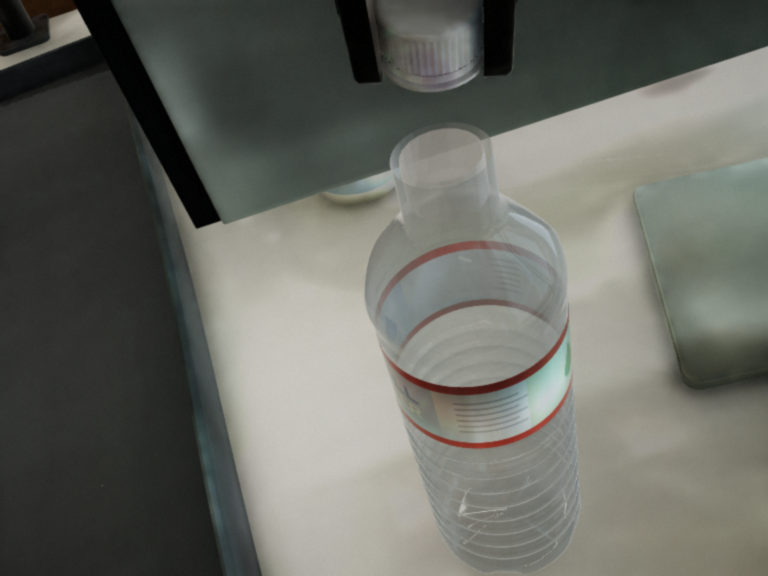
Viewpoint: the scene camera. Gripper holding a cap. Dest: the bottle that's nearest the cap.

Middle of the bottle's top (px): (440, 154)
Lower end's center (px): (433, 51)
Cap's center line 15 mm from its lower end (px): (429, 2)
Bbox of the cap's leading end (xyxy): [377, 12, 490, 93]
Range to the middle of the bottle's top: 21.9 cm
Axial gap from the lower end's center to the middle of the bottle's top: 25.2 mm
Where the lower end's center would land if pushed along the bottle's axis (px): (448, 135)

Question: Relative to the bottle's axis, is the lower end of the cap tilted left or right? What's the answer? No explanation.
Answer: Left

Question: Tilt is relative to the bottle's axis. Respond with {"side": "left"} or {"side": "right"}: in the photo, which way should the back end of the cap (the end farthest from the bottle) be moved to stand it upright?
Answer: {"side": "left"}

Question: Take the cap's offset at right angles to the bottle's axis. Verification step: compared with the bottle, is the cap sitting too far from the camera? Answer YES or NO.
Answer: YES

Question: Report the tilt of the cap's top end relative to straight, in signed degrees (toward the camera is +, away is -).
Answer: +13°

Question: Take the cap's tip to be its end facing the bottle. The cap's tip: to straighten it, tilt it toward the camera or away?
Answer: Toward, by 13°.

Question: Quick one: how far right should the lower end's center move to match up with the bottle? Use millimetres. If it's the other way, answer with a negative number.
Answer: -2.8

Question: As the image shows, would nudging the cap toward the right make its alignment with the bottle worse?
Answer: Yes
